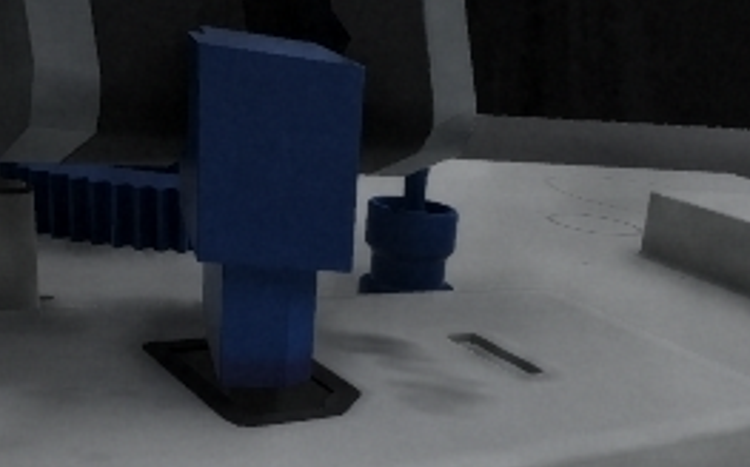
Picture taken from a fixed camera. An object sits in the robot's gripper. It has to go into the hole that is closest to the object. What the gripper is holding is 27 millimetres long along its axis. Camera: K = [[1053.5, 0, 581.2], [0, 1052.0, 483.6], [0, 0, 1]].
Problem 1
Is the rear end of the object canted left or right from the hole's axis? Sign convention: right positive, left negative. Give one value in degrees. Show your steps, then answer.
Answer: Leading end at (255, 354)
20 mm back along its center line: (263, 130)
If it were straight, that would be at (262, 129)
The difference has a component of 0.9 px right
At about 12.4 px/mm, that's 0.9 / 12.4 = 0.1 mm
Its rear end leans asin(0.1 / 20) = 0° that way
So: 0
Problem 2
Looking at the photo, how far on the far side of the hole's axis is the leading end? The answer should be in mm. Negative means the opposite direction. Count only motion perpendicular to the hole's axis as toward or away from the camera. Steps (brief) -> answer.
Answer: Leading end at (255, 354), hole at (257, 374)
Gap along the axis ≈ 2.2 mm
Pushed straight in, it lands at (255, 376)
Its miss has a component of 1.9 px towards the camera
Scale that way ≈ 3.58 px/mm
Offset = 1.9 / 3.58 = 0.5 mm
So: -0.5
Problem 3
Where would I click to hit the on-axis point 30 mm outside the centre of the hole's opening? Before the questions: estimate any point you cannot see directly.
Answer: (267, 31)
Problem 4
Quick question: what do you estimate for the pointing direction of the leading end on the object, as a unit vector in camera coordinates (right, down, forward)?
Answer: [-0.16, 0.90, 0.40]
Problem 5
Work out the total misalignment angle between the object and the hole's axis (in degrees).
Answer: 0 degrees
